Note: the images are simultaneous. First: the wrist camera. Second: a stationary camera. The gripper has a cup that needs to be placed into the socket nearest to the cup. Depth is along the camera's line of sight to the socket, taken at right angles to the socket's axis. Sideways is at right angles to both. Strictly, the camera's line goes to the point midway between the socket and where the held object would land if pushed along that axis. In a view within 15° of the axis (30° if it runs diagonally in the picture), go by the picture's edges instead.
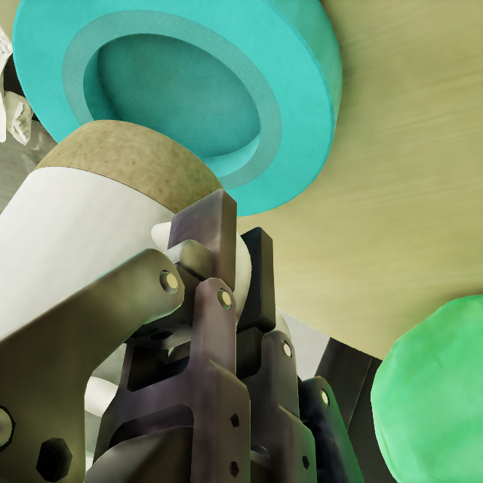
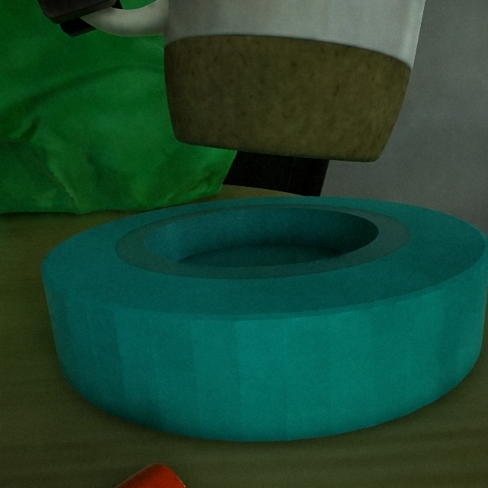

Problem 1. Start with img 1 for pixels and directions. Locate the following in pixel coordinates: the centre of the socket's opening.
[171, 116]
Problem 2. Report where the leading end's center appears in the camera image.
[152, 177]
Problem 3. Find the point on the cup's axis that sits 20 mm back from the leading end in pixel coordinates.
[133, 213]
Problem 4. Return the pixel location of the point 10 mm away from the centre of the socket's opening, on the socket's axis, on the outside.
[164, 131]
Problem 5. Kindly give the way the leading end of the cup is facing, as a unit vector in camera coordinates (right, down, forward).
[0.34, -0.83, 0.44]
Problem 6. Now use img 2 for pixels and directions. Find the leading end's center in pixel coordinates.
[275, 152]
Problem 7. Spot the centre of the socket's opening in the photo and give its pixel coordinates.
[259, 230]
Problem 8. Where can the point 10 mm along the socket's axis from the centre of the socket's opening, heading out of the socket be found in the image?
[258, 203]
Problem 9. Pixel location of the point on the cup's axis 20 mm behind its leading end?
[281, 96]
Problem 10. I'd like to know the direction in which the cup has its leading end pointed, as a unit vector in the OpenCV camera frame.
[-0.10, 0.97, 0.24]
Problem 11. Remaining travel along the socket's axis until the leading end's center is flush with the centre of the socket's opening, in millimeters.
27 mm
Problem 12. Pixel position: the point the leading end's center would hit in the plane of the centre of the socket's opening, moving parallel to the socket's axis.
[278, 223]
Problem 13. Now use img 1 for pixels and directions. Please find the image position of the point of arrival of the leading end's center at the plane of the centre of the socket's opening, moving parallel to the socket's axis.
[170, 136]
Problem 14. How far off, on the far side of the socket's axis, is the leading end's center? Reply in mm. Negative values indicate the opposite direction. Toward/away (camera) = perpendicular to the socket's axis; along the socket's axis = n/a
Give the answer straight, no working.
12
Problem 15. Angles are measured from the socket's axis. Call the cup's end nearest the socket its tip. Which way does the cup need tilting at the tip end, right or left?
Left
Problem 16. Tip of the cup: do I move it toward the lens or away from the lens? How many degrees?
Away from the lens, 8°
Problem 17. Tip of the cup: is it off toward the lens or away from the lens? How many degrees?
Toward the lens, 8°
